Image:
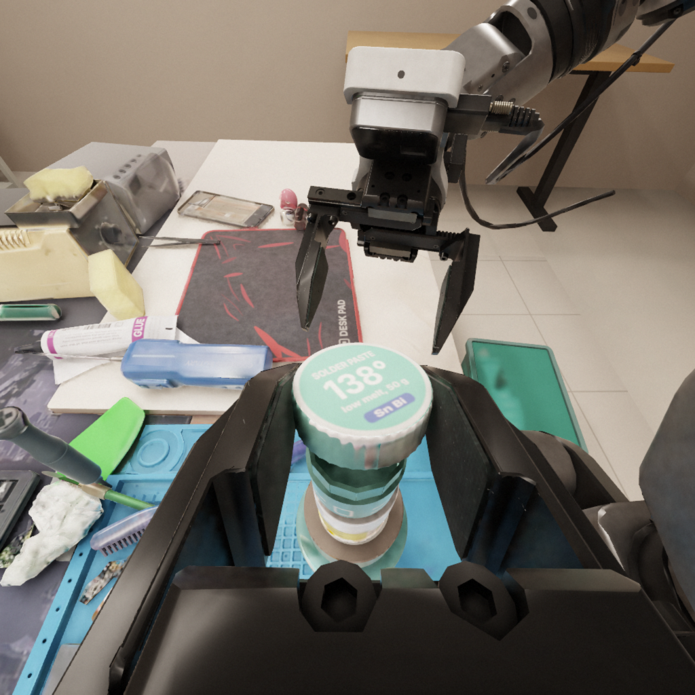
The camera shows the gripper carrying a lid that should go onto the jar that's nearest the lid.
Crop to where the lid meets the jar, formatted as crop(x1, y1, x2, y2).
crop(230, 310, 450, 530)
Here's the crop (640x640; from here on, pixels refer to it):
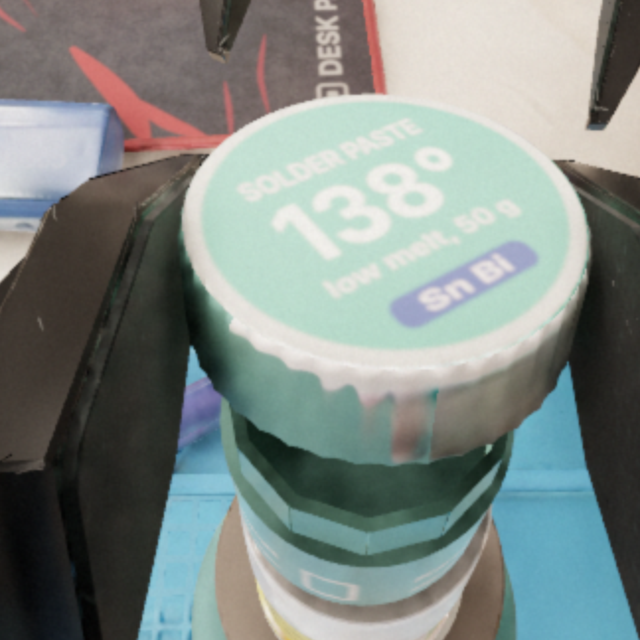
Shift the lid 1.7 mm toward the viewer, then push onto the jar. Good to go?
No. Tilt the lid's top 15 degrees toward the viewer, pivoting on its lower end. Then make that move, and guide it straight on.
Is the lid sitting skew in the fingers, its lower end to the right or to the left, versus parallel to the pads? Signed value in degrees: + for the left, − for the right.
1
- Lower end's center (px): (378, 298)
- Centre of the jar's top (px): (370, 377)
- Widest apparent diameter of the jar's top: 293 px
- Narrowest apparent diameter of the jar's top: 275 px
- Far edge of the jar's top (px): (383, 251)
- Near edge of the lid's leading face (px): (359, 467)
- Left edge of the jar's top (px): (226, 359)
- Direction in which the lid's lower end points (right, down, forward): [-0.03, 0.81, 0.58]
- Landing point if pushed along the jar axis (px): (371, 363)
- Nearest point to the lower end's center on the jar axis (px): (377, 313)
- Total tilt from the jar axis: 15 degrees
